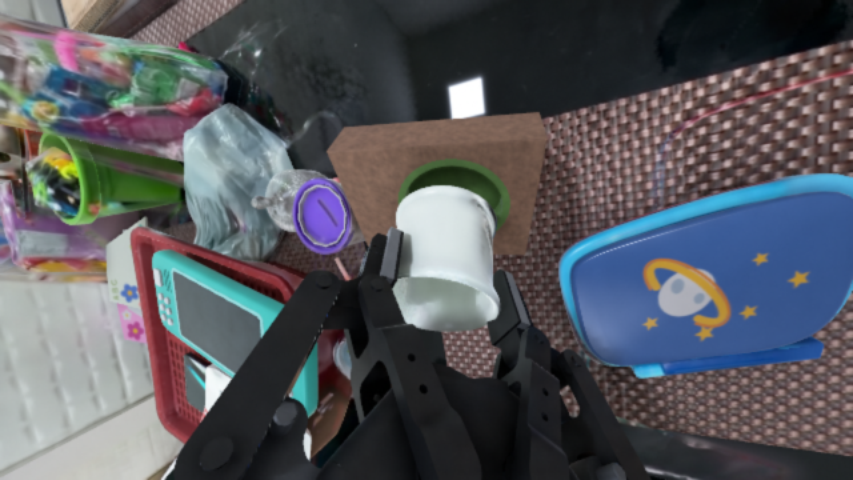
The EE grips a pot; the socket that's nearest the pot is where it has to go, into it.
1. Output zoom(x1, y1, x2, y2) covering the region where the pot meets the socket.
zoom(310, 110, 550, 350)
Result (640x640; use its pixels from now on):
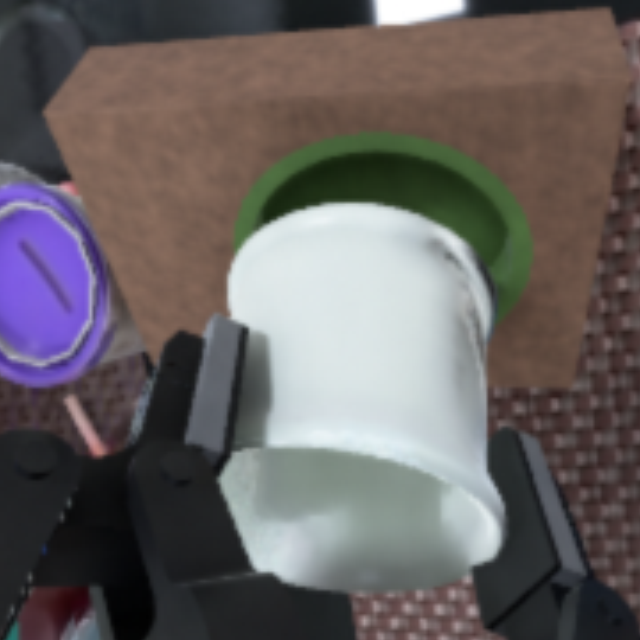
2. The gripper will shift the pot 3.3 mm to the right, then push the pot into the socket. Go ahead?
No. Tilt the pot's rear end 4° nearer to the camera, pivoting on its leading end. Then make that move, and guide it straight in.
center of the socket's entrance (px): (378, 263)
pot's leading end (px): (360, 300)
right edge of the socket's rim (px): (509, 278)
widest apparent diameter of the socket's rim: 262 px
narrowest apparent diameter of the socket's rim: 197 px
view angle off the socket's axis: 41°
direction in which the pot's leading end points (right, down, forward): [0.14, -0.78, 0.61]
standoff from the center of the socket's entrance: 15.1 mm
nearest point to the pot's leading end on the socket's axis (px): (373, 303)
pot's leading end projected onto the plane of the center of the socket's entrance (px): (366, 260)
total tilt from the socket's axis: 4°
